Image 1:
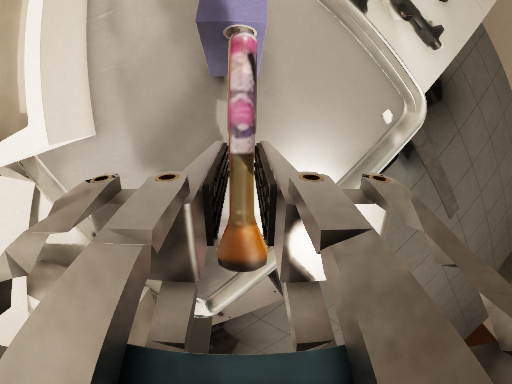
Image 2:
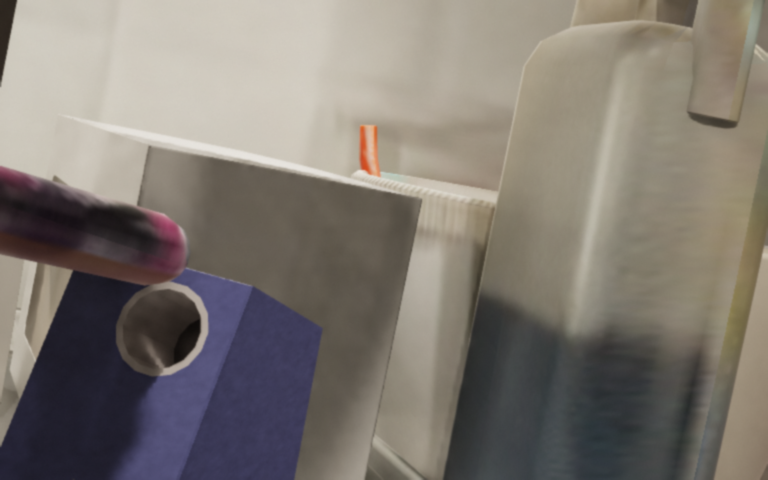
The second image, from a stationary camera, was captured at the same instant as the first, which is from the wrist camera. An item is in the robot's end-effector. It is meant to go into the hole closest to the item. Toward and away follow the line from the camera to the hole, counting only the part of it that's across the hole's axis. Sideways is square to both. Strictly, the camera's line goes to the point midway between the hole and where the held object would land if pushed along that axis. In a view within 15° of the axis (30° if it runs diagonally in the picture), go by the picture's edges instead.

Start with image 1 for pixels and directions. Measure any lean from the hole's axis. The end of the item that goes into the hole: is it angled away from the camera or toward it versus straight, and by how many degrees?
Toward the camera, 10°

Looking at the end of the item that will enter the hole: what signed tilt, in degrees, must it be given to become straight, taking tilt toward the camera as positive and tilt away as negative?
-10°

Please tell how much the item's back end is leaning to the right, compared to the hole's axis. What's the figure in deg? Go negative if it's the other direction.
+2

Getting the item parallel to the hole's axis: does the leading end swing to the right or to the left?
right

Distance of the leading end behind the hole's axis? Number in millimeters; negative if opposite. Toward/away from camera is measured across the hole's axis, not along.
-12.9

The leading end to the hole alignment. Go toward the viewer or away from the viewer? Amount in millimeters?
away, 12.9 mm
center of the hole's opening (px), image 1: (239, 33)
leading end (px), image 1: (243, 35)
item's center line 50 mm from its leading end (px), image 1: (241, 116)
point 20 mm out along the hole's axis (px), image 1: (238, 57)
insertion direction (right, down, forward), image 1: [0.03, -1.00, -0.02]
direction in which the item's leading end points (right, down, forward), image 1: [0.01, -0.98, -0.19]
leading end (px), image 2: (162, 251)
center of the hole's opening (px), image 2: (161, 328)
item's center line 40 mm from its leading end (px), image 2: (18, 214)
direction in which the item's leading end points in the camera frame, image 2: [0.45, 0.16, 0.88]
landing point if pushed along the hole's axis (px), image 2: (195, 270)
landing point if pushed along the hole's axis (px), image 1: (244, 21)

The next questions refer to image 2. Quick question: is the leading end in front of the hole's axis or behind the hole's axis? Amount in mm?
in front, 0.4 mm

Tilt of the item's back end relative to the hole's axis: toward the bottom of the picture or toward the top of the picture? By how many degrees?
down, 10°

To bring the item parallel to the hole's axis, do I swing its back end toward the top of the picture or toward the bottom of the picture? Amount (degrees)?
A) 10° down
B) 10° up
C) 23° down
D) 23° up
B

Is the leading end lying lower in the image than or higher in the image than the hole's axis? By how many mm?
higher, 13.0 mm

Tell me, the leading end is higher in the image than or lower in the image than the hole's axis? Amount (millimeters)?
higher, 13.0 mm
